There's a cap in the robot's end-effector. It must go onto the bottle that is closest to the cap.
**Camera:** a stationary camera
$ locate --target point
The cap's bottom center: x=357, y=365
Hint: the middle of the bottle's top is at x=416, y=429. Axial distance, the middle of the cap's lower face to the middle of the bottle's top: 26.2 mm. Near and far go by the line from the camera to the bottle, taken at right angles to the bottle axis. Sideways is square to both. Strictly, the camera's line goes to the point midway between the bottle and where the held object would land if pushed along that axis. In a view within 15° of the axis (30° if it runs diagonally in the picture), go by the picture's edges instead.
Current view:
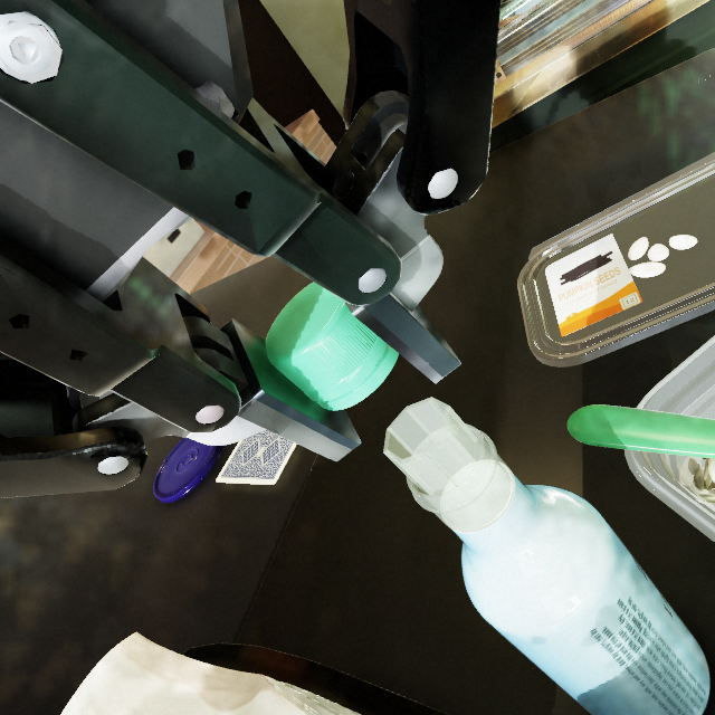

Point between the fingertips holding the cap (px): x=381, y=383
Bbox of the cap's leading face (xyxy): [316, 323, 402, 411]
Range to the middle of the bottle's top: 15.3 cm
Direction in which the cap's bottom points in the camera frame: [0.63, 0.60, 0.50]
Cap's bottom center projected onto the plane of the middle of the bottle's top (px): x=419, y=432
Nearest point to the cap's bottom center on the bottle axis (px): x=354, y=363

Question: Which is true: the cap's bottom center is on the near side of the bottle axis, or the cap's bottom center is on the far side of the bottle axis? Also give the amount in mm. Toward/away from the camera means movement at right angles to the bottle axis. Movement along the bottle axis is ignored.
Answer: Near side, 1.7 mm

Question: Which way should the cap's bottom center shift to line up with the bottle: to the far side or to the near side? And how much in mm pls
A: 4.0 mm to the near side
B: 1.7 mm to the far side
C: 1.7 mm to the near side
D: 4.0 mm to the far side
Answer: B

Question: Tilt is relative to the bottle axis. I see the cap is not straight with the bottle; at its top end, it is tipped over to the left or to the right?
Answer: It is tipped to the left.

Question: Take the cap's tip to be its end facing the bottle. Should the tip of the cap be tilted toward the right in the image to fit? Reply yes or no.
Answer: no

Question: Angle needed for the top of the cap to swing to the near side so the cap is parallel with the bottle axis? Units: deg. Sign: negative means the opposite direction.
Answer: -1

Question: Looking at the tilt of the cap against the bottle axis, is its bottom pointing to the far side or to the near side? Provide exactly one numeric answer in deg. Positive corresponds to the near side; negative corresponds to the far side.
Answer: -1
